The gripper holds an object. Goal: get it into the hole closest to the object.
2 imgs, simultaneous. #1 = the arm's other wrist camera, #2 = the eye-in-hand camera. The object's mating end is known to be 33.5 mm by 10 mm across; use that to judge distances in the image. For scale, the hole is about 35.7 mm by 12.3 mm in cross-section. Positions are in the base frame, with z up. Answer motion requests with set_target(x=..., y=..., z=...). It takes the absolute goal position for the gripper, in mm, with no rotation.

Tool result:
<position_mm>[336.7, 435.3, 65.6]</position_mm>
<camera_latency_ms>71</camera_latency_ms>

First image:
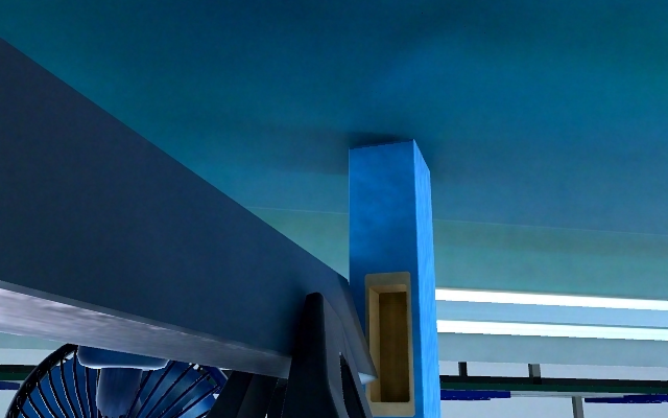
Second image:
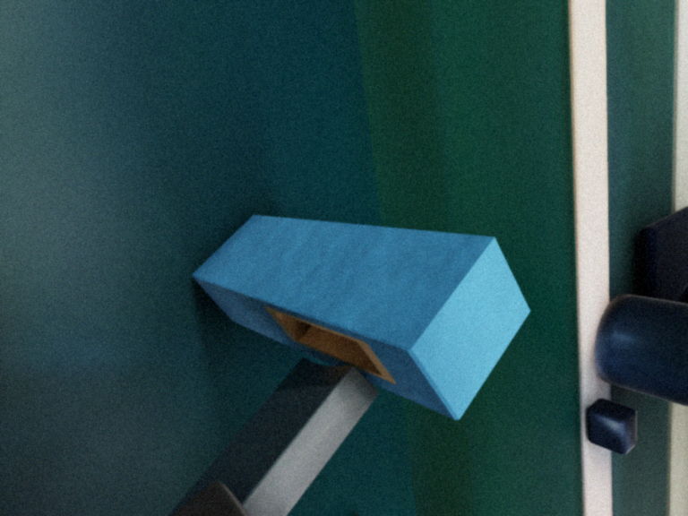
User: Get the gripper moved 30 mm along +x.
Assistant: set_target(x=366.7, y=435.3, z=65.6)
